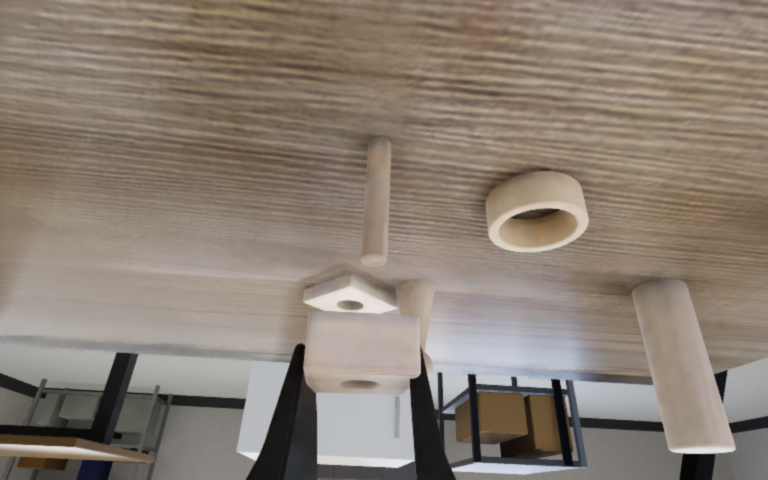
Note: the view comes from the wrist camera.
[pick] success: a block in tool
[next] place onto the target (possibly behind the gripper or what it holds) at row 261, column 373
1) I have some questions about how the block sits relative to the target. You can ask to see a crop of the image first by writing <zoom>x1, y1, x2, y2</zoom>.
<zoom>240, 190, 460, 410</zoom>
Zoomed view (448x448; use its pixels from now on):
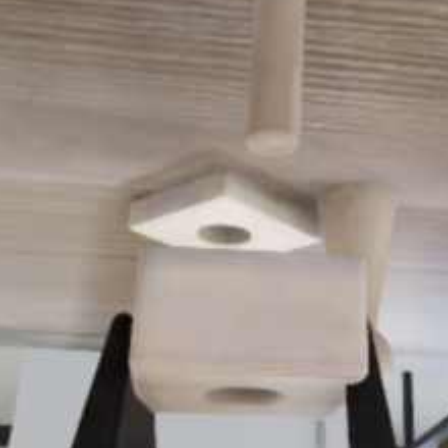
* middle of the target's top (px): [272, 145]
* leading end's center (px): [246, 283]
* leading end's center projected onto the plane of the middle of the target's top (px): [255, 135]
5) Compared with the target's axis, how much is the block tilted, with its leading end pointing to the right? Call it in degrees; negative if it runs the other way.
-2
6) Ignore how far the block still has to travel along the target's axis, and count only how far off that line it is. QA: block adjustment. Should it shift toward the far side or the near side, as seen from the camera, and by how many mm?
Far side, 2.9 mm
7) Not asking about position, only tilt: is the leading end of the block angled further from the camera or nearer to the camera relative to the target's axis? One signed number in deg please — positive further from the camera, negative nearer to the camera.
-1
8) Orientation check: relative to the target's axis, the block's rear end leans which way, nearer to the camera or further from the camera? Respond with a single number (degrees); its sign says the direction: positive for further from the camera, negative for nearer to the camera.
1
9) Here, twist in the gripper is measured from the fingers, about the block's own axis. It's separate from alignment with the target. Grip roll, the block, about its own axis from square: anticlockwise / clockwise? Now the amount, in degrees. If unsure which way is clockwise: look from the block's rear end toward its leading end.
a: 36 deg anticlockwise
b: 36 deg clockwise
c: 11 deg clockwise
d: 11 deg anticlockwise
c
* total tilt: 2 deg
